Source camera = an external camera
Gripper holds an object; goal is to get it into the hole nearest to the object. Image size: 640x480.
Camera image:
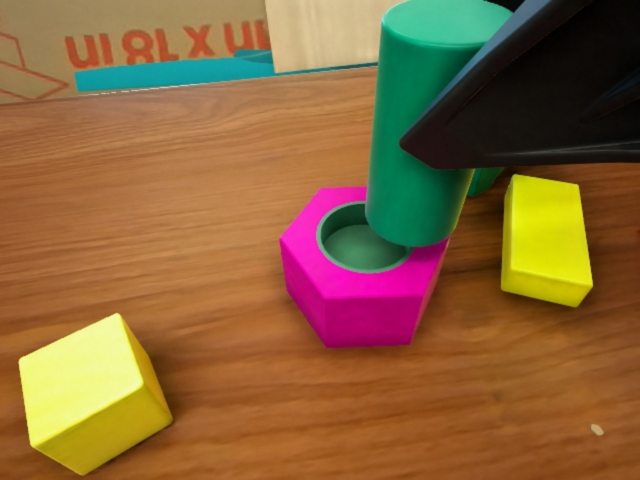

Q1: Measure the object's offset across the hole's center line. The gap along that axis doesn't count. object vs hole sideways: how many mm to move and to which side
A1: 14.1 mm, left

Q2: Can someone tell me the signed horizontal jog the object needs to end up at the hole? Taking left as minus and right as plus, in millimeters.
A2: -14.1 mm
